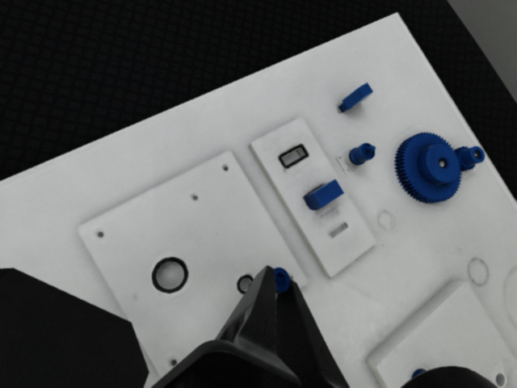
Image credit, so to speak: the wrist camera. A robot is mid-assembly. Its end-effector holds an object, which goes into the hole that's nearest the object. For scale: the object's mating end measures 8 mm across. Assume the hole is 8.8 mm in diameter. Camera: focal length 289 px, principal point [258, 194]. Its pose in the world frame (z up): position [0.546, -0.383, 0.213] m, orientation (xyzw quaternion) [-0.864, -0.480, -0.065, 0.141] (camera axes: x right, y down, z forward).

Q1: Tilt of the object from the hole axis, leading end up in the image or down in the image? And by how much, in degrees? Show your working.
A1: Leading end at [253, 288]
20 mm back along its center line: [272, 282]
If it were straight, that would be at [262, 293]
The difference has a component of 10.6 px up in the image
At about 1.94 px/mm, that's 10.6 / 1.94 = 5.5 mm
Its back end leans asin(5.5 / 20) = 16° that way, so its leading end points down in the image
Answer: 16° down

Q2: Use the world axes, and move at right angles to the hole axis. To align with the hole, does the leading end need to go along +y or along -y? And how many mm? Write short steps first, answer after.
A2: Move right ≈ 0.0 mm, along [0.55, 0.84, 0.00]
Move down in the image ≈ 0.3 mm, along [0.84, -0.55, 0.00]
y: 0.0 × 0.84 + 0.3 × -0.55 = -0.2 mm
Answer: 0.2 mm -y

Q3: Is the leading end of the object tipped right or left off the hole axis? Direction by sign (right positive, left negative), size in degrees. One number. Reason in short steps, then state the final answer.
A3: Leading end at [253, 288]
20 mm back along its center line: [272, 282]
If it were straight, that would be at [262, 293]
The difference has a component of 10.9 px right
At about 1.79 px/mm, that's 10.9 / 1.79 = 6.1 mm
Its back end leans asin(6.1 / 20) = 18° that way, so its leading end points left
Answer: -18

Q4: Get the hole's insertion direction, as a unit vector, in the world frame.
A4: [0.00, 0.00, -1.00]

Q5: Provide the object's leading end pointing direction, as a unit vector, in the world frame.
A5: [0.06, -0.41, -0.91]

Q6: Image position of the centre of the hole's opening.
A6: [246, 284]

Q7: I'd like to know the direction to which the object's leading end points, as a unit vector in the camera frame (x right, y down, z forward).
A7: [-0.52, 0.42, 0.74]

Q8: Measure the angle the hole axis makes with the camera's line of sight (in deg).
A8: 14

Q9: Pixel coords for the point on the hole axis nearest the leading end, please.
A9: [253, 289]

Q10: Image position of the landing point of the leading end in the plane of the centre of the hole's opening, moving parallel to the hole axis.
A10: [246, 284]
